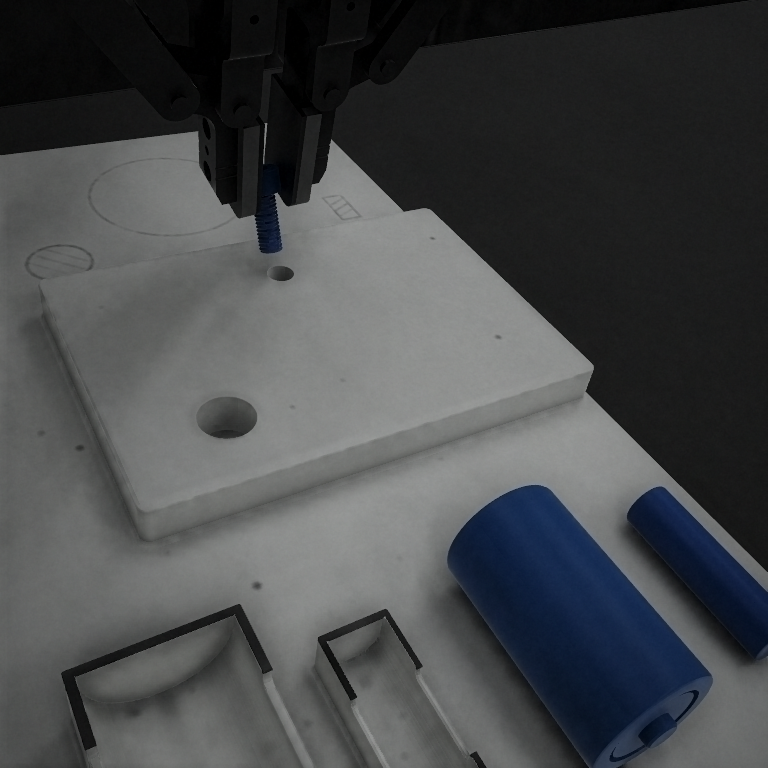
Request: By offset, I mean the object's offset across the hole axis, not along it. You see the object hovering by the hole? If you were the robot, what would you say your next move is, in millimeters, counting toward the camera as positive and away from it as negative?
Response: +2.0 mm

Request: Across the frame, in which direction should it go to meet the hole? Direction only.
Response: right

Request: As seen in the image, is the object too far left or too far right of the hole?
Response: Too far left

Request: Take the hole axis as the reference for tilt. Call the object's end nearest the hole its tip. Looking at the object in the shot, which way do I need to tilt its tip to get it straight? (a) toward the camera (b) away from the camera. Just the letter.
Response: b

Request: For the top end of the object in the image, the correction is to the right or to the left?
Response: right
